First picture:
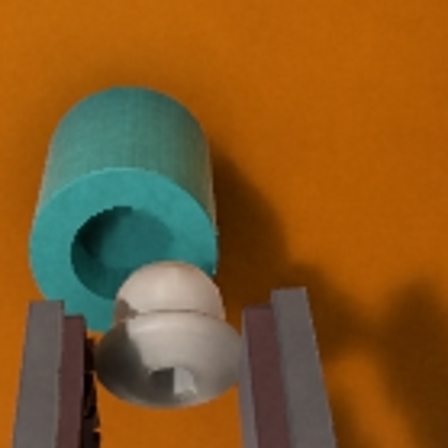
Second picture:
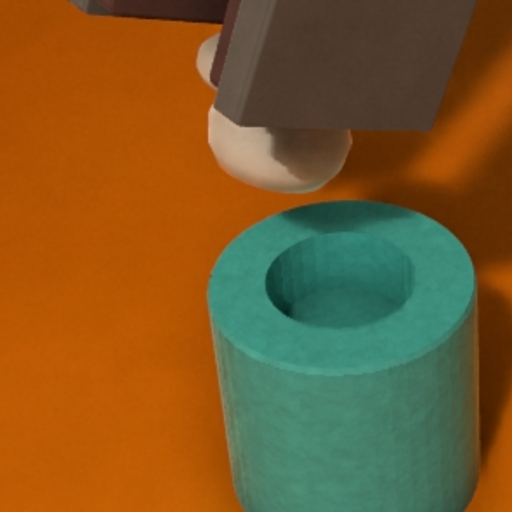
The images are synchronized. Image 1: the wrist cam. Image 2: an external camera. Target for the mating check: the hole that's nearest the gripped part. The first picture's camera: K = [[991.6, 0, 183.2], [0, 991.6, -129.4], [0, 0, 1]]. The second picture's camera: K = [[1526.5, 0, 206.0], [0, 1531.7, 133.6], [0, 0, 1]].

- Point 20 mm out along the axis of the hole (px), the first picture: (117,363)
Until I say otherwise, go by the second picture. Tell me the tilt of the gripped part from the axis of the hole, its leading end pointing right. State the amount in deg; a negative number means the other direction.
-17
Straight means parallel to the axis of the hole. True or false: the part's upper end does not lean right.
false
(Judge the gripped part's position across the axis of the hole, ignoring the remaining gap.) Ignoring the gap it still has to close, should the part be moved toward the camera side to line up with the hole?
Yes
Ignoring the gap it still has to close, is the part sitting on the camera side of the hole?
No
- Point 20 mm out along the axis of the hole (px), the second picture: (325,95)
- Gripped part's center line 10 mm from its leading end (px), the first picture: (170,367)
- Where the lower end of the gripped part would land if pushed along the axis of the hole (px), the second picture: (280,260)
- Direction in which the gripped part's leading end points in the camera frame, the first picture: [-0.04, -0.57, 0.82]
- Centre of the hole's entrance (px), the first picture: (123,255)
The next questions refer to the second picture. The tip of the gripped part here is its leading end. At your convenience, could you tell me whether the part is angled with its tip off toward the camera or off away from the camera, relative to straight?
Toward
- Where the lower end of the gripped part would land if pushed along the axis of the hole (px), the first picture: (167,234)
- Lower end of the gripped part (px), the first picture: (167,286)
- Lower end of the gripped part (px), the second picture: (270,169)
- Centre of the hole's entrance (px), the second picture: (340,278)
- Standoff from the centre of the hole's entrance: 10.6 mm
